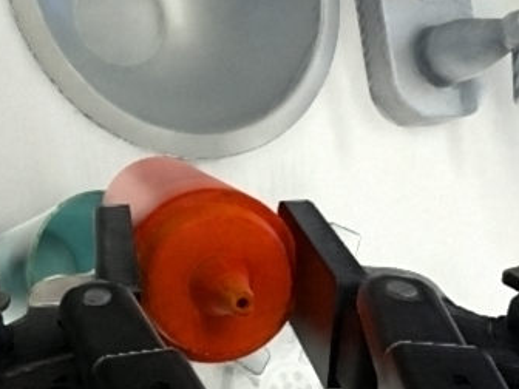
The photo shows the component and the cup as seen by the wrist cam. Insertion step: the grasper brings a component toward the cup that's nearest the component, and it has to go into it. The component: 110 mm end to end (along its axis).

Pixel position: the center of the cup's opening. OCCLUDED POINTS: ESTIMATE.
[105, 268]

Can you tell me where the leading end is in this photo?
[157, 213]

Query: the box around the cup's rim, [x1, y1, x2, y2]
[34, 193, 171, 344]

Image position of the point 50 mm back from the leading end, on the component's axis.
[184, 244]

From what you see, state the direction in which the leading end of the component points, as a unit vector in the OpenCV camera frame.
[-0.01, -0.10, 1.00]

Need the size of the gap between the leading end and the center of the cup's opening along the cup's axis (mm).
9 mm

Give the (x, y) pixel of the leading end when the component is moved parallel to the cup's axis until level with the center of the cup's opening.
[144, 216]

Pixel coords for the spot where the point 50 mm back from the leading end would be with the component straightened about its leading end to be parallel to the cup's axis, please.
[256, 190]

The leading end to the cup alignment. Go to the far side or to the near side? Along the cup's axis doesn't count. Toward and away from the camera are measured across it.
near side

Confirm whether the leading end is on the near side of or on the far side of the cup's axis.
far side

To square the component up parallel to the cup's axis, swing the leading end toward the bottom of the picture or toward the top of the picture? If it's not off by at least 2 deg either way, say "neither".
down

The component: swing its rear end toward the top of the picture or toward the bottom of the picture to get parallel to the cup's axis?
up

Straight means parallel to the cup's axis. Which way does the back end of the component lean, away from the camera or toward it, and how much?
Toward the camera, 23.4 degrees.

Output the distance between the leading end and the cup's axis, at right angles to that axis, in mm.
21 mm
